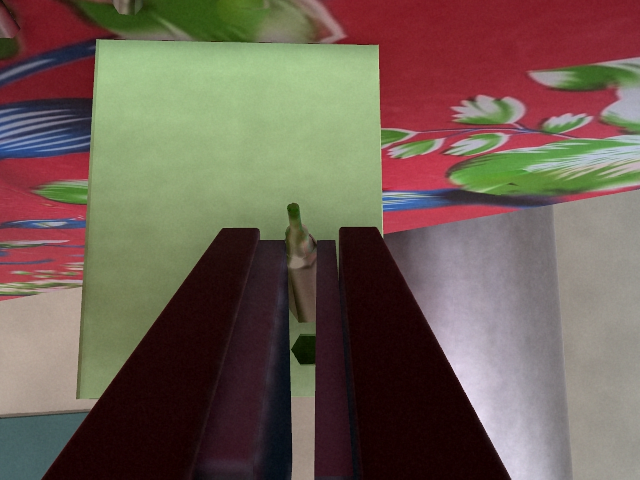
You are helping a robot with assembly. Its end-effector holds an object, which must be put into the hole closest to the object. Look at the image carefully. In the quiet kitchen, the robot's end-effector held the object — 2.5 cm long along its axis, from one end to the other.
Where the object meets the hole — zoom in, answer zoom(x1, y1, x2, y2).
zoom(180, 150, 470, 440)
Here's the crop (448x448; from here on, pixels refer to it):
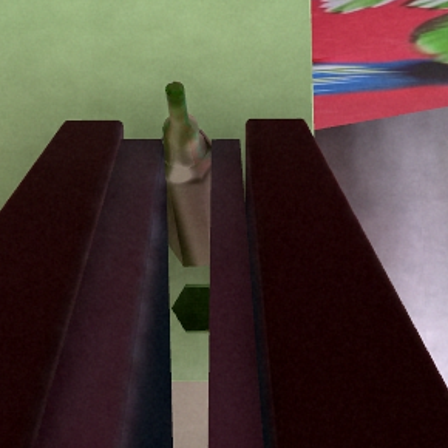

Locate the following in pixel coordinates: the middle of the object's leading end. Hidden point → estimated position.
(198, 247)

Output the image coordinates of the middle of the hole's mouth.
(200, 308)

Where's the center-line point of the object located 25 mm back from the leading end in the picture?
(174, 86)

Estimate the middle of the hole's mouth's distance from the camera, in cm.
11.1 cm

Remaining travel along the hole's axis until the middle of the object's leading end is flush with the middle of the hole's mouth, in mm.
Can't tell exactly from nearly end-on: roughly 19 to 31 mm. A side view would settle it.

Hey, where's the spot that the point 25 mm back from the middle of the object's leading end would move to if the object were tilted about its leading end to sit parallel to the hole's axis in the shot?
(215, 220)

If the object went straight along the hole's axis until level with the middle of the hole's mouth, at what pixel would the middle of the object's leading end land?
(188, 264)

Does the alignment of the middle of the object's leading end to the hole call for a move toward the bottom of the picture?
yes

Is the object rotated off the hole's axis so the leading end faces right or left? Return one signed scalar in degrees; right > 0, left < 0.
5.6

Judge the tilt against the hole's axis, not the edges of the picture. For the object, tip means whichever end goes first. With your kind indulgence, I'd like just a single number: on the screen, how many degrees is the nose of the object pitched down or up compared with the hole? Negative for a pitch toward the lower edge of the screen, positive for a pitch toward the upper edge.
-19.5°

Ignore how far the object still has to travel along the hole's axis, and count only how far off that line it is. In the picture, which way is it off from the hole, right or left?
left

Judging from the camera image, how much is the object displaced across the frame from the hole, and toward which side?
1 mm toward the left
